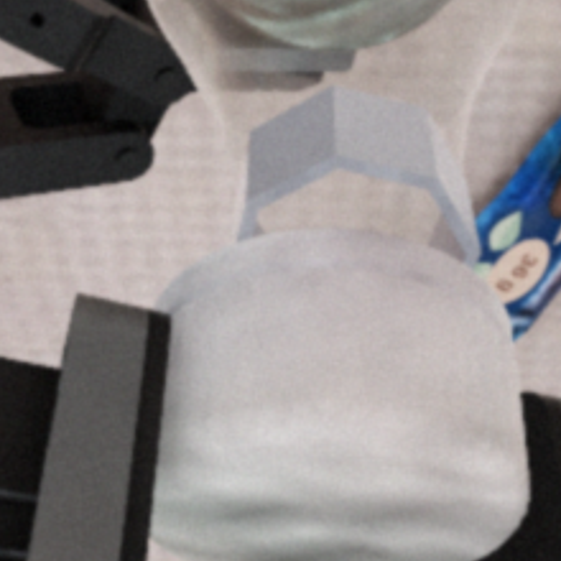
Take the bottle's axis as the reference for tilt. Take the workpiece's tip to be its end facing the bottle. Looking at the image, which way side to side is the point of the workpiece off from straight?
Right
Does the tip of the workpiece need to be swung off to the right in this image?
No.
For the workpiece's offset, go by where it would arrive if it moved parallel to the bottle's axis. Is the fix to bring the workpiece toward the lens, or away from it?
Away from the lens, 4.3 mm.
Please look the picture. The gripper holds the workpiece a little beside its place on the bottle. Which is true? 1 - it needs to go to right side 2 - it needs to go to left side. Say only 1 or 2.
1
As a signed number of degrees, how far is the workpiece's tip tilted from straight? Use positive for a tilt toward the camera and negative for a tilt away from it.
+13°
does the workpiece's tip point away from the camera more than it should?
no
